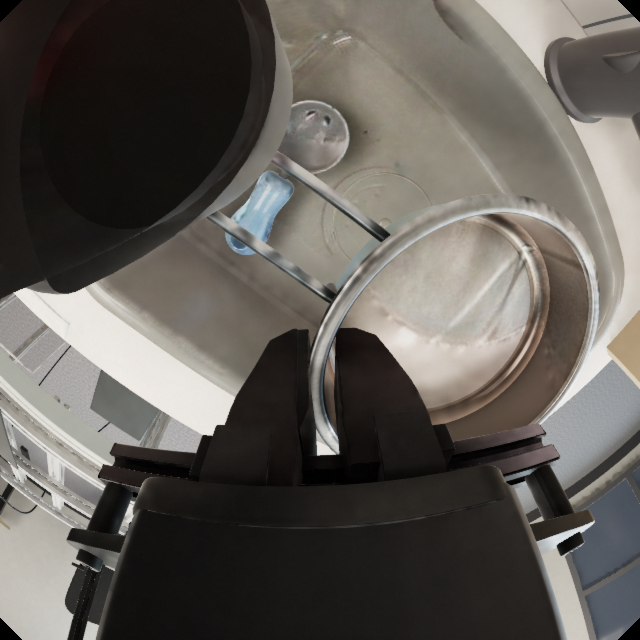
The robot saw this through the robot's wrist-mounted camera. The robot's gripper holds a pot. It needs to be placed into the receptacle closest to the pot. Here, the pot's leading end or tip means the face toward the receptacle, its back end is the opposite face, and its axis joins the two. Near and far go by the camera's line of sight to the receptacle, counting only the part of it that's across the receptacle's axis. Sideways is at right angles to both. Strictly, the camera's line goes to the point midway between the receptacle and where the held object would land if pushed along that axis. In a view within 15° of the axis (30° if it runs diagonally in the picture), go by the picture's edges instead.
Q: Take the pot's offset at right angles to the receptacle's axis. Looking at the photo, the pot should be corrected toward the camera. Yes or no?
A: Yes

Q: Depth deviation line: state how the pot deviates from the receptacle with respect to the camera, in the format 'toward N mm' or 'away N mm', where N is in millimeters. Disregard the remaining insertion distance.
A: away 25.8 mm

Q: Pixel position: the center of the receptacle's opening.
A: (404, 266)

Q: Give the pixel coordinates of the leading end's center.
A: (445, 328)

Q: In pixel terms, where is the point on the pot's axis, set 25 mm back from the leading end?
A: (477, 369)

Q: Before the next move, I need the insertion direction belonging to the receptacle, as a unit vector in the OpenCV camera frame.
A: [0.01, -0.51, 0.86]

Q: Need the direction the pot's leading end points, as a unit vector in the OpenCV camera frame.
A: [-0.05, -0.46, 0.89]

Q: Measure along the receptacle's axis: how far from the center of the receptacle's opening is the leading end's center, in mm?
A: 7.8 mm

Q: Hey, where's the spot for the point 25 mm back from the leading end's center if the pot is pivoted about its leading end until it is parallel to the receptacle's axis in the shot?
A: (472, 373)

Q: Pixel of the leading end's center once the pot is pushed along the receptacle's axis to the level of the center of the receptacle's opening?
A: (438, 317)
